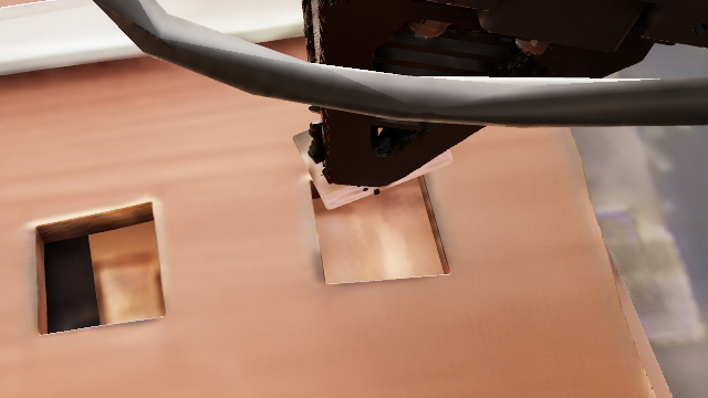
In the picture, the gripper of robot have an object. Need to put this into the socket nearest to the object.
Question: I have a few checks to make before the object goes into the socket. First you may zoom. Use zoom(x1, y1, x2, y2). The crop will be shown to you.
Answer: zoom(280, 60, 560, 340)
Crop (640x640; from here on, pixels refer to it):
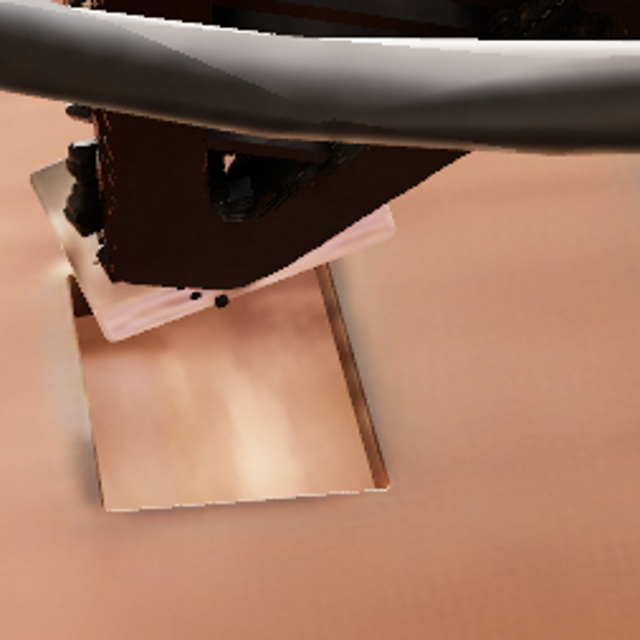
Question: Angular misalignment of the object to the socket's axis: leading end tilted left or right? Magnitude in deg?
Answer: 12.3° right
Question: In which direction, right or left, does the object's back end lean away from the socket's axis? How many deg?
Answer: 12.3° left
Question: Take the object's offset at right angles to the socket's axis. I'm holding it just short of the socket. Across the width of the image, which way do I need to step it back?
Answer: To the left.
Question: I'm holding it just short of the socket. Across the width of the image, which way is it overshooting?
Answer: To the right.
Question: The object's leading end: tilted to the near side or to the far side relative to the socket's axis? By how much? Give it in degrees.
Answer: 1.1° to the near side
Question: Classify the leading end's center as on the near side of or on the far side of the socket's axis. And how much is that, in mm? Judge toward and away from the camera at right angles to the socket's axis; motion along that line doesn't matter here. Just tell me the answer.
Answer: 0 mm
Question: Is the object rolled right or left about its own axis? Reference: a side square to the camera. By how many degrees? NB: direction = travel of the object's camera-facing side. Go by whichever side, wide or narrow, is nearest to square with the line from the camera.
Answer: 1.8° right
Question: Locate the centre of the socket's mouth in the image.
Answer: [216, 373]
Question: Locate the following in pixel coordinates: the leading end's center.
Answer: [219, 222]
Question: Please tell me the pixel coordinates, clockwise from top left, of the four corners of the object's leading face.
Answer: [42, 208], [331, 88], [404, 236], [100, 361]
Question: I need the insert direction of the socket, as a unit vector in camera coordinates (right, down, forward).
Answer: [0.03, 0.57, 0.82]
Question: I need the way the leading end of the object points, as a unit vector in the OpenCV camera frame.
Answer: [0.24, 0.57, 0.78]
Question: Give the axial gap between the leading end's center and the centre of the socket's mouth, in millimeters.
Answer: 28
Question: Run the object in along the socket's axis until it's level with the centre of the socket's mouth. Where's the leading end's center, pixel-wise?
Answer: [223, 373]
